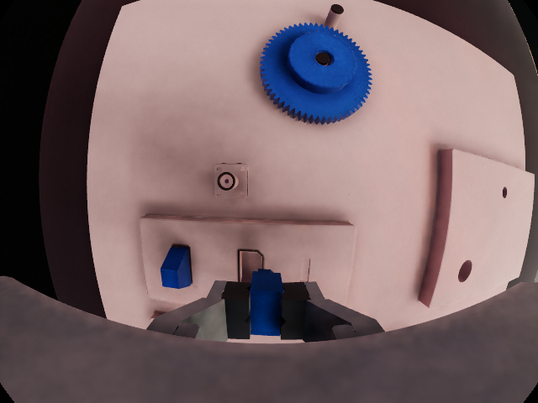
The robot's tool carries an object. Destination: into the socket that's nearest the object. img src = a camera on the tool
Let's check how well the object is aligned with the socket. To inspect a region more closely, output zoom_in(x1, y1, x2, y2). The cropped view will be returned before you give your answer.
zoom_in(200, 220, 320, 340)
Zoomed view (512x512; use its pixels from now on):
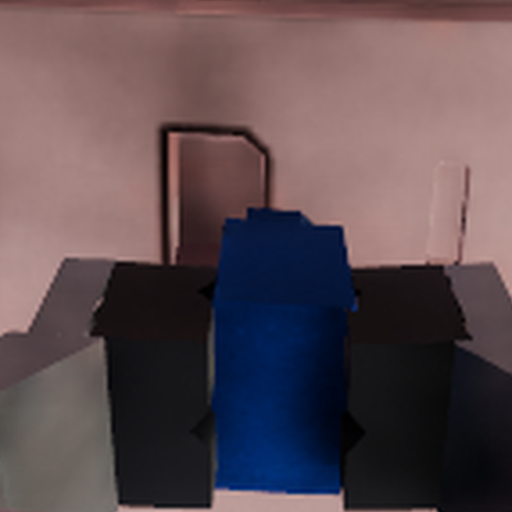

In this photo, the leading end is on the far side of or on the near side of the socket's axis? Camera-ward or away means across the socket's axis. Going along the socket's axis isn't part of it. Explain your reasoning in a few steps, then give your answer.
Leading end at [278, 276], socket at [215, 212]
Gap along the axis ≈ 10.5 mm
Pushed straight in, it lands at [278, 237]
Its miss has a component of 21.2 px to the far side
Scale that way ≈ 7.43 px/mm
Offset = 21.2 / 7.43 = 2.9 mm
So: Far side

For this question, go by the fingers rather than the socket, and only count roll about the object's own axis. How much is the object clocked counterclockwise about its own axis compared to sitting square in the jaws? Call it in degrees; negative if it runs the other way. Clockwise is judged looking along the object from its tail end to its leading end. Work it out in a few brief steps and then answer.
Across its leading end, its midline runs from [243, 274] to [314, 278]
Square in the fingers, that would run from [243, 275] to [314, 276]
So it's rolled about 3° clockwise
So: -3

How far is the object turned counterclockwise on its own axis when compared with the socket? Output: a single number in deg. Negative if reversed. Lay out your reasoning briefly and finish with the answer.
Across its leading end, its midline runs from [243, 274] to [314, 278]
Matched to the socket, that would run from [243, 275] to [314, 277]
So it's rolled about 2° clockwise
So: -2

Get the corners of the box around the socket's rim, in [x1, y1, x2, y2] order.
[168, 133, 264, 284]

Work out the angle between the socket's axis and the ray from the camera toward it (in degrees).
23°

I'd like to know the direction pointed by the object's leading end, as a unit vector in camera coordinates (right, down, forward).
[-0.01, -0.11, 0.99]

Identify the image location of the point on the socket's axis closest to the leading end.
[210, 248]
